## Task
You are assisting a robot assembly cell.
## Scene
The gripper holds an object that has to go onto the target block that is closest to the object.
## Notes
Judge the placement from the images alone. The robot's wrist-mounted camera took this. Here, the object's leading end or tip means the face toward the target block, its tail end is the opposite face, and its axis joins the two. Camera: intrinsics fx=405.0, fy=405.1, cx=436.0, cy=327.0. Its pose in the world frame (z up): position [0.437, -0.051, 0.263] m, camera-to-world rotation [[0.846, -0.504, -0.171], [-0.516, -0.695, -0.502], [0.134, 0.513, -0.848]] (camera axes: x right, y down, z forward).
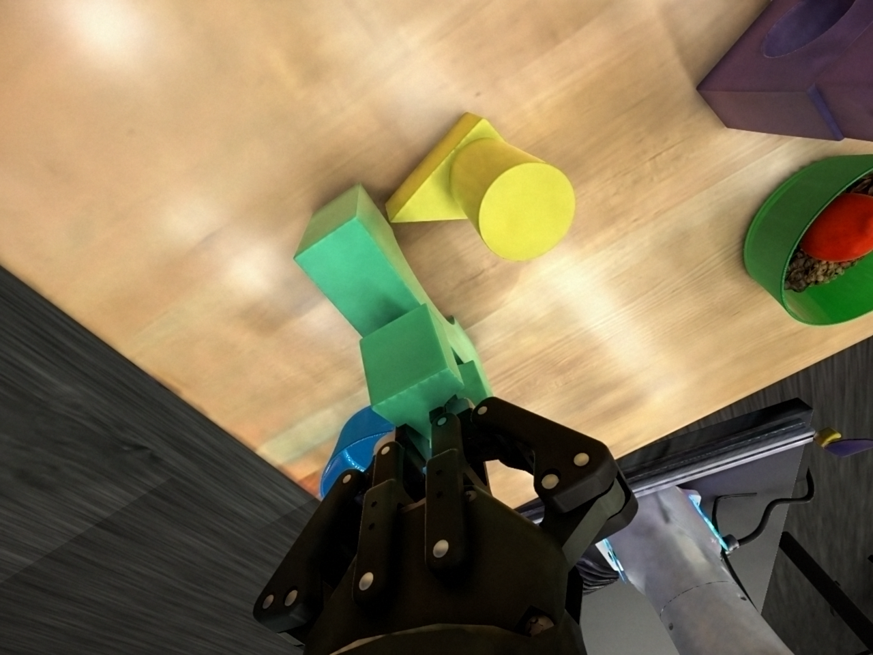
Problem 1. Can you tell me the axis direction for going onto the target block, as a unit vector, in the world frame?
[0.00, 0.00, -1.00]

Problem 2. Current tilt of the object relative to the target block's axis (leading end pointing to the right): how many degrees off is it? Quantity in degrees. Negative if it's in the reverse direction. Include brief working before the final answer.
Leading end at (427, 358)
20 mm back along its center line: (437, 389)
If it were straight, that would be at (432, 382)
The difference has a component of 3.4 px to the right
At about 2.02 px/mm, that's 3.4 / 2.02 = 1.7 mm
Its tail end leans asin(1.7 / 20) = 5° that way, so its leading end points to the left
=> -5

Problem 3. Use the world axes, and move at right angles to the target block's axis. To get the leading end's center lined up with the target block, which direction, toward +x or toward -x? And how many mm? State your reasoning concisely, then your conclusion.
Move to the right ≈ -7.1 mm, along [0.91, -0.41, 0.00]
Move further from the camera ≈ -0.2 mm, along [-0.41, -0.91, 0.00]
x: -7.1 × 0.91 + -0.2 × -0.41 = -6.4 mm
=> -x, 6.4 mm

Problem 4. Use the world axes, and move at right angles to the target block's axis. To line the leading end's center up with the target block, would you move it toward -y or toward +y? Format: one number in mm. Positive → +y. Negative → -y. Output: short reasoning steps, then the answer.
Move to the right ≈ -7.1 mm, along [0.91, -0.41, 0.00]
Move further from the camera ≈ -0.2 mm, along [-0.41, -0.91, 0.00]
y: -7.1 × -0.41 + -0.2 × -0.91 = 3.1 mm
=> 3.1

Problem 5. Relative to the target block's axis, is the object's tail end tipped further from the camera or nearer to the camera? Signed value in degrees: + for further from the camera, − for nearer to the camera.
17

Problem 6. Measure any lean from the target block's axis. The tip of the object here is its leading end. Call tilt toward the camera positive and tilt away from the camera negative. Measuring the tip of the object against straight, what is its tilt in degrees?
+17°

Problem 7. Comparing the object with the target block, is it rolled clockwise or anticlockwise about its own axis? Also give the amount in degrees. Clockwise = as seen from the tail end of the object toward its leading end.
clockwise, 1°

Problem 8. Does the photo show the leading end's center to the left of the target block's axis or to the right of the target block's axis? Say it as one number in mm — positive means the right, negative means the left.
7.1

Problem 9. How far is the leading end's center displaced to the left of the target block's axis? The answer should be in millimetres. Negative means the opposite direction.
-7.1

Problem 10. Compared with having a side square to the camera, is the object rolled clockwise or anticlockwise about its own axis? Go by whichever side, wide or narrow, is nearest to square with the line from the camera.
anticlockwise

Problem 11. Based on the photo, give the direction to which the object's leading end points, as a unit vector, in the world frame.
[0.04, 0.30, -0.95]

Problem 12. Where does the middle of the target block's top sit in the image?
(412, 347)

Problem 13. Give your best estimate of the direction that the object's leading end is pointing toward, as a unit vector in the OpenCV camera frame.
[-0.25, -0.72, 0.65]

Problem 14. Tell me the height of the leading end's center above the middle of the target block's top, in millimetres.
12.5 mm

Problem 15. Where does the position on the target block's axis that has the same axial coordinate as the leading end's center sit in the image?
(414, 360)

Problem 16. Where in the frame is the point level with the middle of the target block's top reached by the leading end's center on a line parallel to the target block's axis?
(425, 345)
